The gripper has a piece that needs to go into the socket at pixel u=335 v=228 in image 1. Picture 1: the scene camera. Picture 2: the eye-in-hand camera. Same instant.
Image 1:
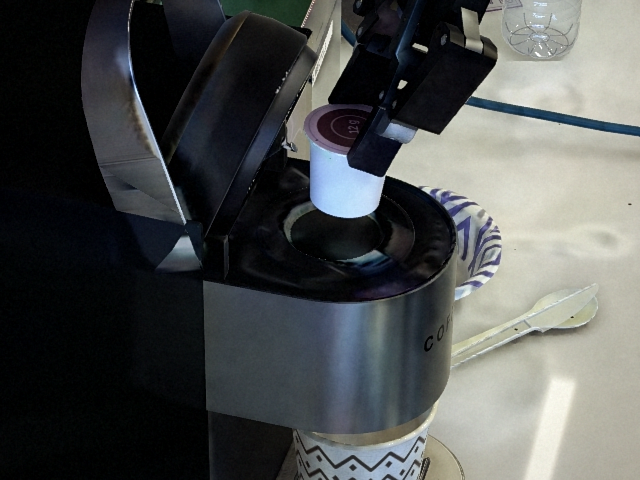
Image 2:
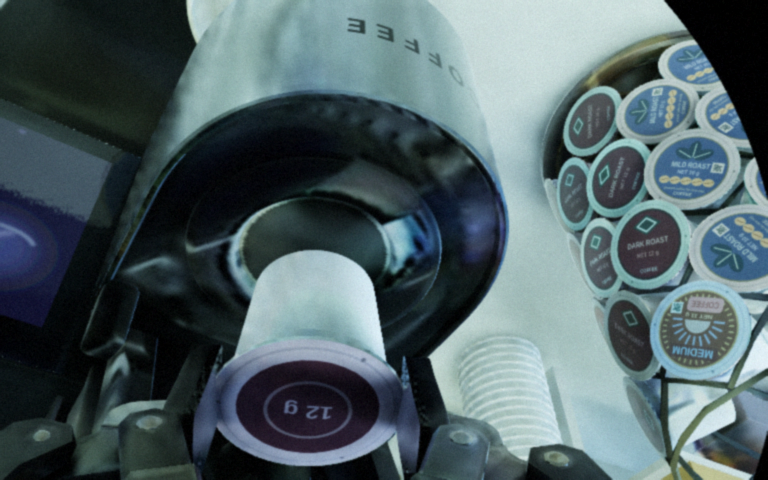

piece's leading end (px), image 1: (344, 198)
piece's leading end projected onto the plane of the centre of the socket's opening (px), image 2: (317, 252)
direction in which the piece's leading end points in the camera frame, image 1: [-0.09, 0.81, 0.58]
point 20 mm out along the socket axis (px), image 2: (312, 306)
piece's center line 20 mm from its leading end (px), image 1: (348, 167)

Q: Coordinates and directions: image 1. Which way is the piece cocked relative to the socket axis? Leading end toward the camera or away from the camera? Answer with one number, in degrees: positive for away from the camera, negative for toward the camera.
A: -1.1
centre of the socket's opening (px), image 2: (314, 261)
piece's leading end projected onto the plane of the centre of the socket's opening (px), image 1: (343, 228)
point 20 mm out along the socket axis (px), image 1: (336, 197)

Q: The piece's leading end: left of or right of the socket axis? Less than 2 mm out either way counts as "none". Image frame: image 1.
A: right

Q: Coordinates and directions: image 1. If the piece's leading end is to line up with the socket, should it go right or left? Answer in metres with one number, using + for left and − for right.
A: +0.0045
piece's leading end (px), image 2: (315, 295)
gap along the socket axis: 0.0194 m
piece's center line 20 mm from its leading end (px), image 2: (312, 341)

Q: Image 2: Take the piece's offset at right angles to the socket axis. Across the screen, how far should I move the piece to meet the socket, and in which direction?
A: 0.7 mm to the left

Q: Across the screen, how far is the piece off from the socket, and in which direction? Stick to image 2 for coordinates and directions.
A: 0.7 mm to the right
